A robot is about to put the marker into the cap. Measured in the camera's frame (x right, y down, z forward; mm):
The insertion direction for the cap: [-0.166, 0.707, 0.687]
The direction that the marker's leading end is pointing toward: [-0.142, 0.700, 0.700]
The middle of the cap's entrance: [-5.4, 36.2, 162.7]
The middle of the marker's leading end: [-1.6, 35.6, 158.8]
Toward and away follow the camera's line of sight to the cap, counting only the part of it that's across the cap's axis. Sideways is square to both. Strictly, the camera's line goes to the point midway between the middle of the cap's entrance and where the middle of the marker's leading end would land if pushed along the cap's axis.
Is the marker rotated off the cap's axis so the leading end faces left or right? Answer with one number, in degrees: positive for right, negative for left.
1
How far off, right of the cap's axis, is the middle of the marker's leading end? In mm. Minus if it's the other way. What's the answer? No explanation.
3.7
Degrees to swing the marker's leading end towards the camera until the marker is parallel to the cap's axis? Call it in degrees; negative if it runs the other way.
1
